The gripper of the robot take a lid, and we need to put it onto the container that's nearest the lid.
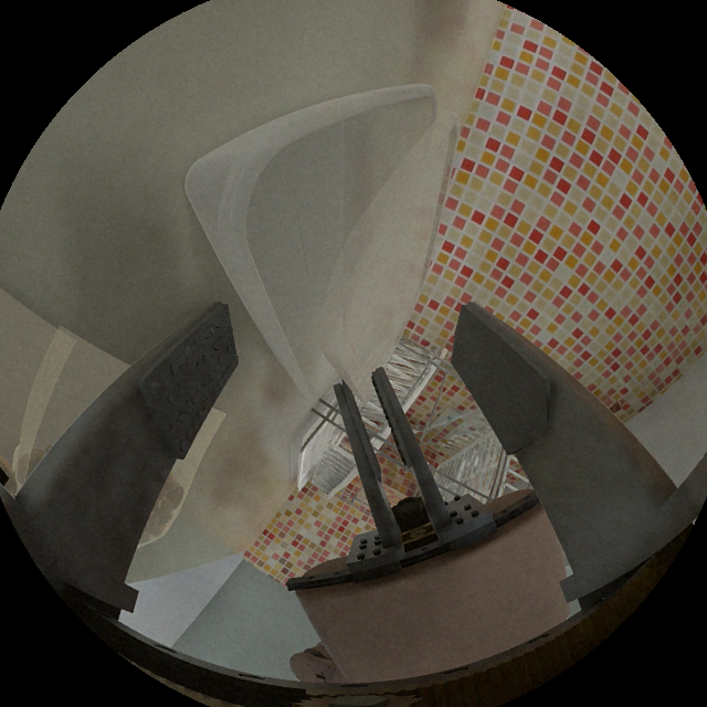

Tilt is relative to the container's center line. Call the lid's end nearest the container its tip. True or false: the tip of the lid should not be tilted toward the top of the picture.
False
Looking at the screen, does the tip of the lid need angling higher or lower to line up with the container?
Higher
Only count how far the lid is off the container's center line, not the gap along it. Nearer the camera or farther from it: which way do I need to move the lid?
Nearer the camera.
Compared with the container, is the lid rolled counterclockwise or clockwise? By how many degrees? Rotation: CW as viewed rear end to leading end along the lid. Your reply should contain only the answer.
Counterclockwise, 9.3°
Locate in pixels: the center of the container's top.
(364, 274)
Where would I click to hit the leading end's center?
(400, 290)
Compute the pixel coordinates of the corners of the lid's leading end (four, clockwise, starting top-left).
(455, 98), (419, 285), (362, 404), (295, 318)
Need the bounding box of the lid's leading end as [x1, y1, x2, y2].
[295, 98, 455, 404]
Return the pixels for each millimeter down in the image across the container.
2.0
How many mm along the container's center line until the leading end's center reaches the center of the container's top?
16.0 mm
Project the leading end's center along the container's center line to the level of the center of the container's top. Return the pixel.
(374, 277)
